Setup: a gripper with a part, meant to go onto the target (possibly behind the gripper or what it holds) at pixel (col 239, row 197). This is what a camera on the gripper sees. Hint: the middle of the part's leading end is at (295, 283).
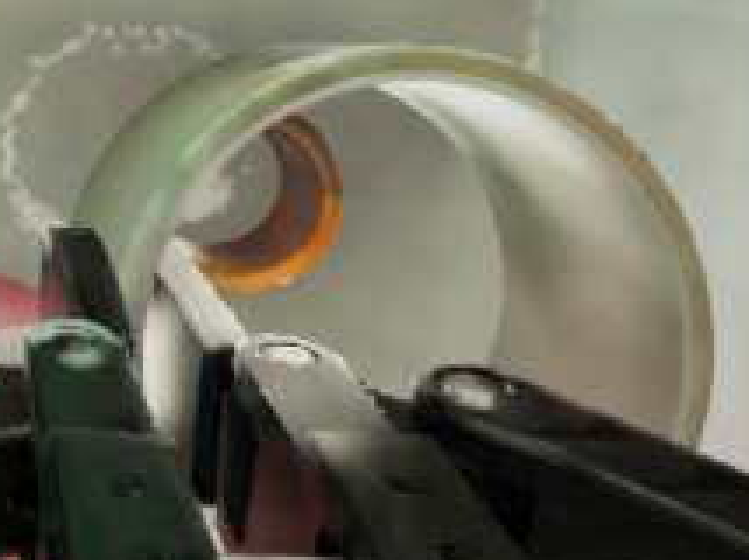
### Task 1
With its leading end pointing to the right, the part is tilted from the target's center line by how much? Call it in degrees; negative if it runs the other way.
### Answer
0
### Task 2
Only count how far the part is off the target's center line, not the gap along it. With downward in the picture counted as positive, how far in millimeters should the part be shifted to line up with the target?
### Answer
-5.8 mm
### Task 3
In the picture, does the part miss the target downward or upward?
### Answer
It misses downward in the picture.
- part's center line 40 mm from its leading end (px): (394, 346)
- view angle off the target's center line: 21°
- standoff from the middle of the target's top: 48.6 mm
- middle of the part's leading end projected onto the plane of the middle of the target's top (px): (218, 222)
